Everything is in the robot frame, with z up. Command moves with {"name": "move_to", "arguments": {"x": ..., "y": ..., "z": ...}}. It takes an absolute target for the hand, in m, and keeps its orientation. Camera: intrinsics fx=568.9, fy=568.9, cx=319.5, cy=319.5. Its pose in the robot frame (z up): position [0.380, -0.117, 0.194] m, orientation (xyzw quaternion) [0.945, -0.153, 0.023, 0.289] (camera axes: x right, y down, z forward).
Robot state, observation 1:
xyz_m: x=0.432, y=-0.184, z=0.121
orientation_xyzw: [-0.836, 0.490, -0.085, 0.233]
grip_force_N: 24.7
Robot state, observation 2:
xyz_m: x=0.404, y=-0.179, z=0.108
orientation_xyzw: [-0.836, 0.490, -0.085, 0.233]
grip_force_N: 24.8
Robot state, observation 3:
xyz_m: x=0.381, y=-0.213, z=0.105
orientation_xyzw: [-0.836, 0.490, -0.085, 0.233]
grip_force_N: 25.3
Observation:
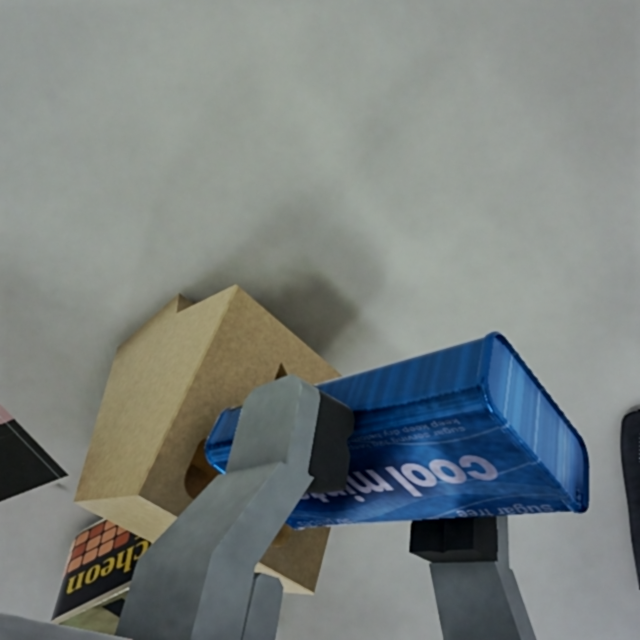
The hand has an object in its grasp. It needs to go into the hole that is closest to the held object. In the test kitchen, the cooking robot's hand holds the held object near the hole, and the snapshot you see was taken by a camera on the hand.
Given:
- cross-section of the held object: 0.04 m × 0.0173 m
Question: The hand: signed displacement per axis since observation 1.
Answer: x=-0.051, y=-0.029, z=-0.016

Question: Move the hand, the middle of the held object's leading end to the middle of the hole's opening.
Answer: {"name": "move_to", "arguments": {"x": 0.372, "y": -0.224, "z": 0.101}}
